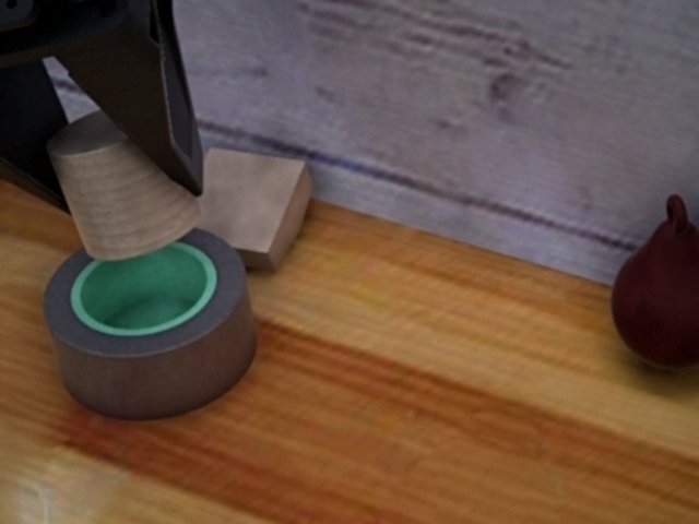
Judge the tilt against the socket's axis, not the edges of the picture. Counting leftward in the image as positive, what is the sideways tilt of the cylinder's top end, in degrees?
8°

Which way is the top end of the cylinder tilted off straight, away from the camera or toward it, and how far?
Away from the camera, 17 degrees

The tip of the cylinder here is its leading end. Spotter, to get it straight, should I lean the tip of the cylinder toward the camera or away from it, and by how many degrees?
Away from the camera, 17°

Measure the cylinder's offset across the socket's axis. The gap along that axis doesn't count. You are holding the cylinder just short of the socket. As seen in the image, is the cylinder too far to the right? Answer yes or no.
Yes

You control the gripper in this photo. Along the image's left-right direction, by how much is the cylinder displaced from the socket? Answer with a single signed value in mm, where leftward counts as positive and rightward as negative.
-3.4 mm

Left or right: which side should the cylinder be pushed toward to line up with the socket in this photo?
left
